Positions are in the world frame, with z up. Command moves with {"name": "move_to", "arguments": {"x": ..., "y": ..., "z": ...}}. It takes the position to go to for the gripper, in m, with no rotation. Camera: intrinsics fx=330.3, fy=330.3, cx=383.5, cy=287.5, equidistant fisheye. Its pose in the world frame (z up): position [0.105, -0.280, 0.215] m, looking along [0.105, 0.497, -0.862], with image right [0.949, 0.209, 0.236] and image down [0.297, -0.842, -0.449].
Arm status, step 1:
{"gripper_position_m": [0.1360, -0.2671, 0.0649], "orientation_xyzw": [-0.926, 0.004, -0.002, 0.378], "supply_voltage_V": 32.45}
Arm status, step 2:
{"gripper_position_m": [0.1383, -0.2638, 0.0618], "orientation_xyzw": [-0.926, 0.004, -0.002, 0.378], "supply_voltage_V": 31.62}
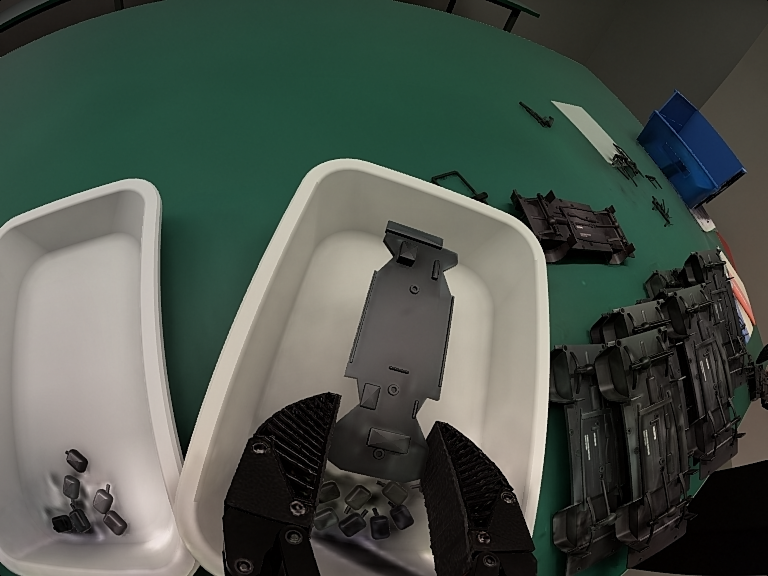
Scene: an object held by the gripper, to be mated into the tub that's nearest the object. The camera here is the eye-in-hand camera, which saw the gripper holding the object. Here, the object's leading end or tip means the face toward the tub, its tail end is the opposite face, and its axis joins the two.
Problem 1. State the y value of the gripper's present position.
-0.2638
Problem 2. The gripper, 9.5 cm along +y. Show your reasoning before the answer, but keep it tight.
Now at [0.1383, -0.2638, 0.0618]
Move by [0.0000, 0.0950, 0.0000]
x: 0.1383 + 0.0000 = 0.1383
y: -0.2638 + 0.0950 = -0.1688
z: 0.0618 + 0.0000 = 0.0618
Answer: {"name": "move_to", "arguments": {"x": 0.1383, "y": -0.1688, "z": 0.0618}}
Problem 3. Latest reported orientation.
[-0.926, 0.004, -0.002, 0.378]
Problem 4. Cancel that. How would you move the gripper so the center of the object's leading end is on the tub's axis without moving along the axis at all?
{"name": "move_to", "arguments": {"x": 0.1468, "y": -0.2693, "z": 0.0618}}
